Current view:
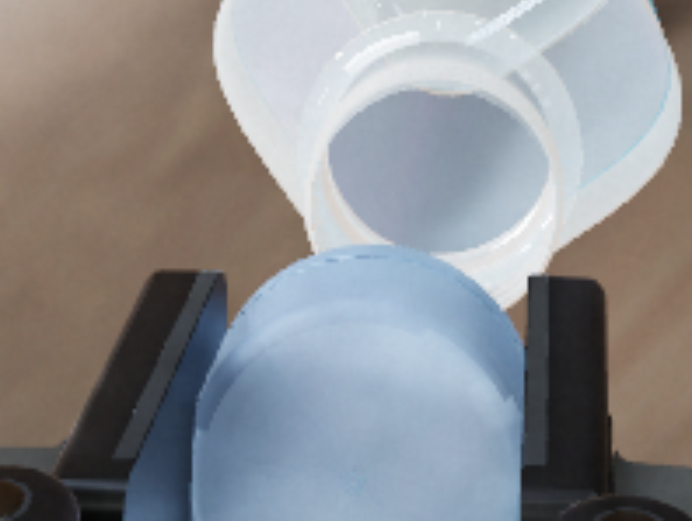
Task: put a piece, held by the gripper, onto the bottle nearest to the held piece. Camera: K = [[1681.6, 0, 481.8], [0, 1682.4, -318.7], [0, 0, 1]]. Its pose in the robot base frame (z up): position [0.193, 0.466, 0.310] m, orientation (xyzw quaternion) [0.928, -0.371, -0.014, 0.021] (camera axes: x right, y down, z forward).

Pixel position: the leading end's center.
[373, 406]
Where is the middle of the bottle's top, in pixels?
[433, 206]
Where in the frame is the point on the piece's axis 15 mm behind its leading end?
[357, 477]
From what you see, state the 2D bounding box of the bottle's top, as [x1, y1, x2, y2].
[303, 78, 563, 333]
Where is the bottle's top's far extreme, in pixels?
[416, 333]
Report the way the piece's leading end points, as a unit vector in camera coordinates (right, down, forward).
[0.03, 0.02, 1.00]
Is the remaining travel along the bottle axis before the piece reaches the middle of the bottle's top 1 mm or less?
no
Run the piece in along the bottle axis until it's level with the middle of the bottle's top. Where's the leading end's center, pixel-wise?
[384, 337]
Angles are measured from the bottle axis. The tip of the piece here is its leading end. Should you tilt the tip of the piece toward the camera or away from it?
toward
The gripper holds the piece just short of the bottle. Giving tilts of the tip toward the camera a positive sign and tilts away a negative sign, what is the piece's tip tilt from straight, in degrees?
-4°
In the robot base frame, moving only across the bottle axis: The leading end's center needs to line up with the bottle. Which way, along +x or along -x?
+x
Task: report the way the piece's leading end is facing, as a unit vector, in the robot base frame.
[-0.04, -0.06, -1.00]
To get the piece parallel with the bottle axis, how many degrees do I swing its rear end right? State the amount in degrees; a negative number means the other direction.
2
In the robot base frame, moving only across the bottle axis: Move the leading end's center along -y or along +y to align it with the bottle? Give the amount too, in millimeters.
+y, 6.5 mm
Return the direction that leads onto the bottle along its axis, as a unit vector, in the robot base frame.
[0.00, 0.00, -1.00]
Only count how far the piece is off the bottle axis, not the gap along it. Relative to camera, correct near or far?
Near
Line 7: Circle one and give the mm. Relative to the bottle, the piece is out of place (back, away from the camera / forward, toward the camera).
Back, away from the camera, 14.4 mm
